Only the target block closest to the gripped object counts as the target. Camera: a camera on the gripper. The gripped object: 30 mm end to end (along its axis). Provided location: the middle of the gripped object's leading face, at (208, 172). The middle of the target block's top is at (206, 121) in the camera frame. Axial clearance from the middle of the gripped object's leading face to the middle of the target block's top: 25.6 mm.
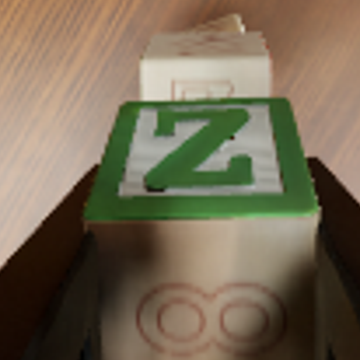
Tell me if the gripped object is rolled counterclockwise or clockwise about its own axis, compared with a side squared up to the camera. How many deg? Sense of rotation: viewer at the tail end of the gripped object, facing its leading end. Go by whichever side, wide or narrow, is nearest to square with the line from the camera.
Counterclockwise, 4.1°

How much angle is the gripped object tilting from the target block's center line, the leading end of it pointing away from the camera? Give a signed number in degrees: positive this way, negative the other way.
-9.7

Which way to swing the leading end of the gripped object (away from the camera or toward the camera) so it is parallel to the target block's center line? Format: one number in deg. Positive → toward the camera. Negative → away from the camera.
-9.7
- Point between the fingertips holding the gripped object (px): (207, 191)
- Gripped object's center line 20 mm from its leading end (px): (206, 257)
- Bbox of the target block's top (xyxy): [138, 57, 274, 185]
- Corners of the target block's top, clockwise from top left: (138, 59), (272, 57), (274, 184), (141, 185)
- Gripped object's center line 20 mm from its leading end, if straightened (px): (208, 235)
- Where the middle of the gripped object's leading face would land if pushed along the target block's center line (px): (208, 121)
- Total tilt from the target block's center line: 9.7°
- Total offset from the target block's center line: 0 mm
